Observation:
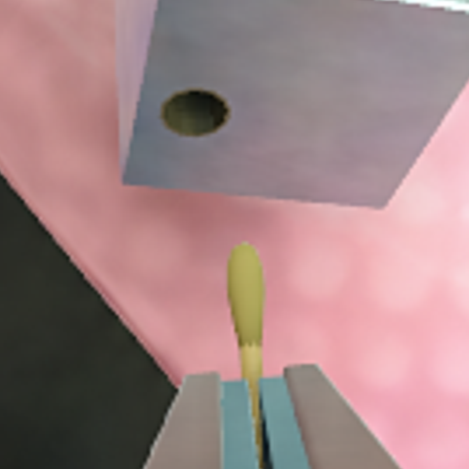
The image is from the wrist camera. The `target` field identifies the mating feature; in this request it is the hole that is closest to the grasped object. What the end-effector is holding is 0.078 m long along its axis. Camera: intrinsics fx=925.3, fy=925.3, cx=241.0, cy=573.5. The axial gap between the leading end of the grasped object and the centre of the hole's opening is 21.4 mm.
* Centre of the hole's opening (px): (195, 113)
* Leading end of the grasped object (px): (242, 244)
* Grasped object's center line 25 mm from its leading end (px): (256, 440)
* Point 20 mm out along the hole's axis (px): (202, 249)
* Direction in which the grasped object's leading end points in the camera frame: [-0.07, -0.99, 0.07]
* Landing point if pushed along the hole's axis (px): (233, 95)
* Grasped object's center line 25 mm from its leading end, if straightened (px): (254, 433)
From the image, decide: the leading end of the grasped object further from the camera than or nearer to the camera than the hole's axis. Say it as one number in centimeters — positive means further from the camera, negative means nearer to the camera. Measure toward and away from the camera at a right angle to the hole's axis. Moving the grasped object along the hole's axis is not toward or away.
-0.30
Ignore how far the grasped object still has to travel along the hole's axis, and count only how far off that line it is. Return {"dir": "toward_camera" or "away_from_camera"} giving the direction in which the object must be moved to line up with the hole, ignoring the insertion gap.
{"dir": "away_from_camera"}
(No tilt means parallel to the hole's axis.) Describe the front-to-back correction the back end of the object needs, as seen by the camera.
Leaning toward the camera
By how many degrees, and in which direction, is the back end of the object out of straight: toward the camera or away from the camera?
7°, away from the camera
